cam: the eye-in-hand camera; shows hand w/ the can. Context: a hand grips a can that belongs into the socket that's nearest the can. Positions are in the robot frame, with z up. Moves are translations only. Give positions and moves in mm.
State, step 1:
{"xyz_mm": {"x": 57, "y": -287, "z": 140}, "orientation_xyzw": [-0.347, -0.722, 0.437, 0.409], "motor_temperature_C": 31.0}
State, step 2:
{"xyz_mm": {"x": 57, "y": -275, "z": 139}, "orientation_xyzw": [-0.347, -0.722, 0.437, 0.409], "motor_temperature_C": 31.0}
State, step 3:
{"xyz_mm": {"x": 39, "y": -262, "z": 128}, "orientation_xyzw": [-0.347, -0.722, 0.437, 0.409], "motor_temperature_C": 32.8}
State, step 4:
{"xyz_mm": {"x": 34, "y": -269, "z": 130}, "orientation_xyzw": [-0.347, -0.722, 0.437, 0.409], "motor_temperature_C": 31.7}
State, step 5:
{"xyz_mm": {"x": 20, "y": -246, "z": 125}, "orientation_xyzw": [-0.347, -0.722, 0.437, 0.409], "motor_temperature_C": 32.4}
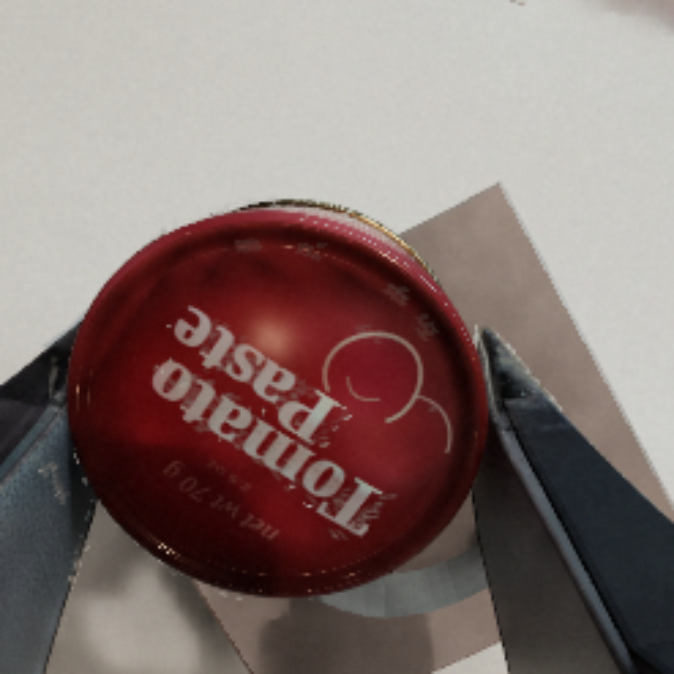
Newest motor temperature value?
32.4 C
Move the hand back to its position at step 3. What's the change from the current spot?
{"x": 19, "y": -16, "z": 3}
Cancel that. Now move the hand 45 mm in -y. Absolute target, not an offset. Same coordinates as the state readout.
{"x": 20, "y": -291, "z": 125}
